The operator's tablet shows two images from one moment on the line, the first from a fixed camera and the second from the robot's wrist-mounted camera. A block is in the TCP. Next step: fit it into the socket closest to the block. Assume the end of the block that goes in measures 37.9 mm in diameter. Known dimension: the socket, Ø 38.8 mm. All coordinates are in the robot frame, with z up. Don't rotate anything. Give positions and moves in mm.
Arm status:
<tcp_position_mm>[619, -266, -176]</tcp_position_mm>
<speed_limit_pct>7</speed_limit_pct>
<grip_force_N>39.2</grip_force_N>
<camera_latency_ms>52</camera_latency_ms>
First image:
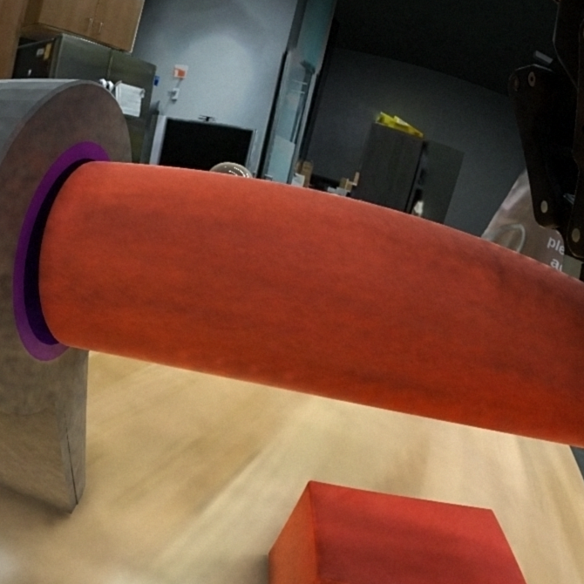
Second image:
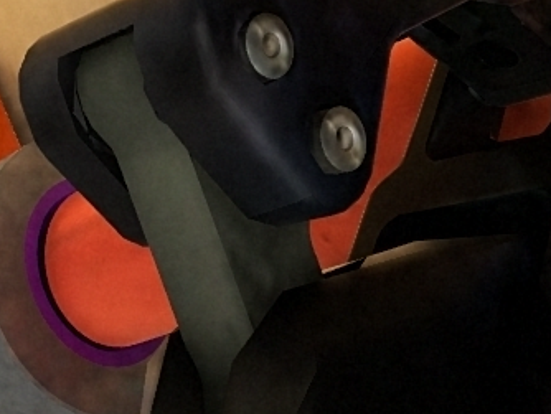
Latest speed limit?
7%
